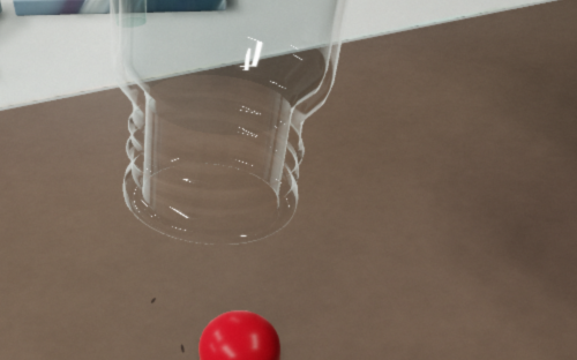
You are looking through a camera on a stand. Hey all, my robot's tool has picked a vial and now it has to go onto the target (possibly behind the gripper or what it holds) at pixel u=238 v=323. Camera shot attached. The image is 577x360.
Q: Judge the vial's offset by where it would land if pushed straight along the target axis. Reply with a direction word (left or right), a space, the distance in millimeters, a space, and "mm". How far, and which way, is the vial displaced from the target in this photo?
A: left 3 mm
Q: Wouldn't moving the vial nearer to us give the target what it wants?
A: Yes
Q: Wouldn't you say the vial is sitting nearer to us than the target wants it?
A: No
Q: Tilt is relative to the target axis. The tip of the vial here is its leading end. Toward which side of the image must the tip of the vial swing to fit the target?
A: Right
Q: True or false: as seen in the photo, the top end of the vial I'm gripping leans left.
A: False
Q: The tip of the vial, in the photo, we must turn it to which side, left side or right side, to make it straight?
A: right
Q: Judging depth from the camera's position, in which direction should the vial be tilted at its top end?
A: Toward the camera's position
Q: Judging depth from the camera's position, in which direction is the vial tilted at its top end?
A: Away from the camera's position
